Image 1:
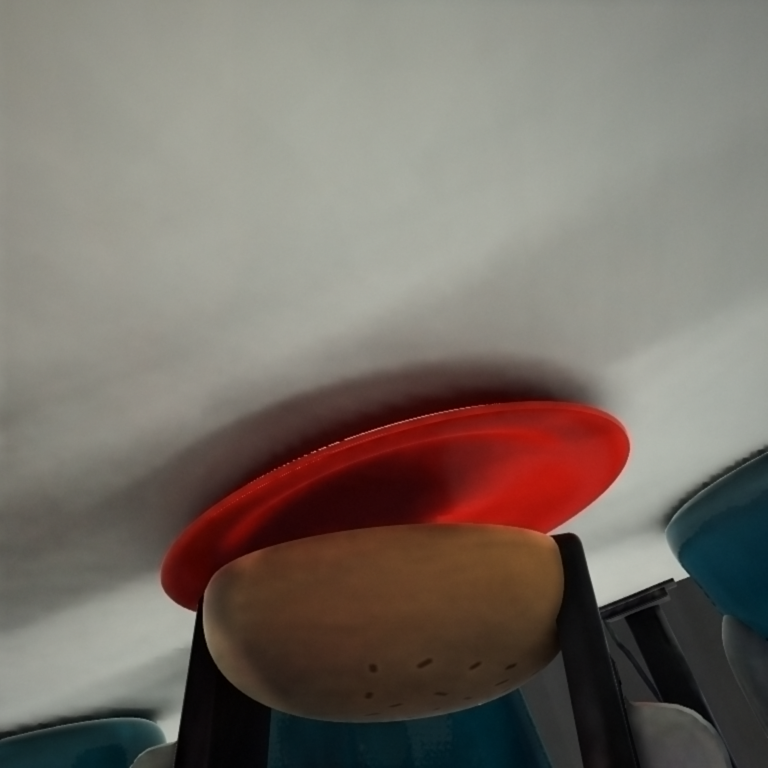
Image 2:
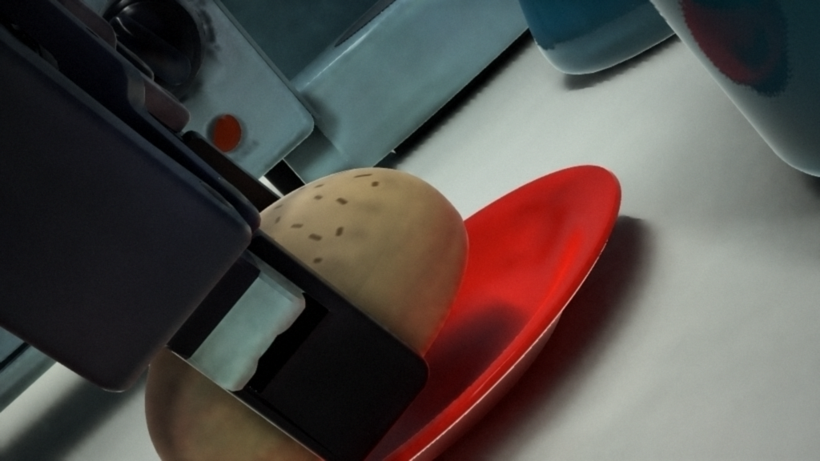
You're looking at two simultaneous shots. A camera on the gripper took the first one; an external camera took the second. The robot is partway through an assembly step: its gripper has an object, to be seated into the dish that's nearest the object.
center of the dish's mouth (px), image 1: [400, 535]
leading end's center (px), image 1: [390, 573]
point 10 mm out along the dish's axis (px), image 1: [415, 581]
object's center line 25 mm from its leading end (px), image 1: [402, 719]
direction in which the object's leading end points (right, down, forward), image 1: [-0.08, -0.85, 0.52]
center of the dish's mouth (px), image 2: [397, 351]
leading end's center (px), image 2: [330, 351]
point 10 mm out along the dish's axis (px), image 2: [361, 311]
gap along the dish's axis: 0.89 cm
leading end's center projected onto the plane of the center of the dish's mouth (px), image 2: [362, 386]
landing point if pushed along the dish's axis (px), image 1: [377, 530]
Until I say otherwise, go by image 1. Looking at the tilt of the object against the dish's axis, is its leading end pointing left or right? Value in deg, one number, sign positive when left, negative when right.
-12
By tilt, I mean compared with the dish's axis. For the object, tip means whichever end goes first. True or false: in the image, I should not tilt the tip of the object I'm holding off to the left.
False
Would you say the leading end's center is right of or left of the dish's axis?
left
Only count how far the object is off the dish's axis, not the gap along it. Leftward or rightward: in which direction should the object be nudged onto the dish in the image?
Rightward
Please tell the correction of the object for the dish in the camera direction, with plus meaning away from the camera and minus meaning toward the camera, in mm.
+8.1 mm
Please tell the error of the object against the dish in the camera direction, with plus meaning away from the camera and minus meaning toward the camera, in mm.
-8.1 mm
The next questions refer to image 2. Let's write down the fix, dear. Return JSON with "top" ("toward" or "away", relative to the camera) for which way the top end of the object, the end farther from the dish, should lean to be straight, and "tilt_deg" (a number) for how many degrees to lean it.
{"top": "away", "tilt_deg": 11}
